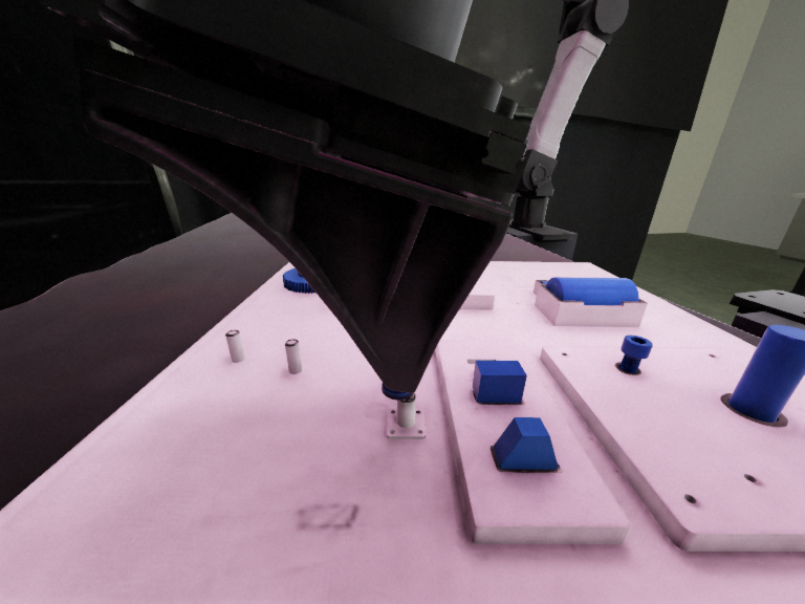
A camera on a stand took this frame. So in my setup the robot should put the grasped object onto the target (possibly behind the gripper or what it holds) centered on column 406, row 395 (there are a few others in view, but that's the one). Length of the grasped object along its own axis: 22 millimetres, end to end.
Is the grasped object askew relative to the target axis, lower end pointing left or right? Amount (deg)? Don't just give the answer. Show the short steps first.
Lower end at (397, 390)
10 mm back along its center line: (398, 370)
If it were straight, that would be at (398, 371)
The difference has a component of 0.7 px right
At about 2.34 px/mm, that's 0.7 / 2.34 = 0.3 mm
Its upper end leans asin(0.3 / 10) = 2° that way, so its lower end points left
So: 2° left

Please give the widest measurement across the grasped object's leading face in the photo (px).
33

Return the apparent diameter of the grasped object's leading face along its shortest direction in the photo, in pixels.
21

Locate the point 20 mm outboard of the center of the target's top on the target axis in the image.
(407, 357)

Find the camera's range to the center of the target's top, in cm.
14.7 cm

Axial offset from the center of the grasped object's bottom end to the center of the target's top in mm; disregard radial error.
3.5 mm

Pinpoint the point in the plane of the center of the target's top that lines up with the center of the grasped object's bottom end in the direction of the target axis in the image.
(397, 396)

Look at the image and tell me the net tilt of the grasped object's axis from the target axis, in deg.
2
